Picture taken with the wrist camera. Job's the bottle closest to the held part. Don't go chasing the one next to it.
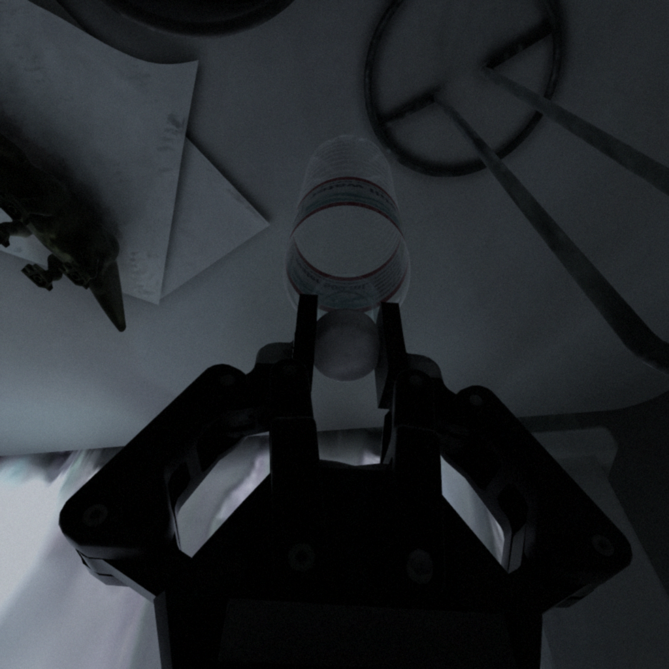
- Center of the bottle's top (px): [345, 316]
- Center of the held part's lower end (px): [344, 339]
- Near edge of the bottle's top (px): [345, 288]
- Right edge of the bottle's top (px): [378, 316]
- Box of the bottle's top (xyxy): [312, 288, 378, 341]
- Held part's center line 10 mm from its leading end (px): [345, 352]
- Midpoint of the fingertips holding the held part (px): [346, 315]
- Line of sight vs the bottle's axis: 36°
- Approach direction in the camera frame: [0.03, -0.62, 0.78]
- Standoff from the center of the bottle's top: 15.5 mm
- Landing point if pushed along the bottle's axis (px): [345, 316]
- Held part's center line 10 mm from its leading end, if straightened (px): [344, 356]
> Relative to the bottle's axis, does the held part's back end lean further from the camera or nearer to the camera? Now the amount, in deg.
Nearer, 10°
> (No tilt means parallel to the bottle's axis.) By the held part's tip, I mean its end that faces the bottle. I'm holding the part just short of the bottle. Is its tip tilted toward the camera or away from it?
Away from the camera.
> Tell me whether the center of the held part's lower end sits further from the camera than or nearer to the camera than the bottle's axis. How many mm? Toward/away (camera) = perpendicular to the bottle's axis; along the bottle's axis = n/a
Further, 0.2 mm
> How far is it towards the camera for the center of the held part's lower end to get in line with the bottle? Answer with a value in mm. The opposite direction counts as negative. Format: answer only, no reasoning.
0.2
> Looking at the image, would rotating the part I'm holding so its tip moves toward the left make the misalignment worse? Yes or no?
Yes
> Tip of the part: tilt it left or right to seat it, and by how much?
Right by 2°
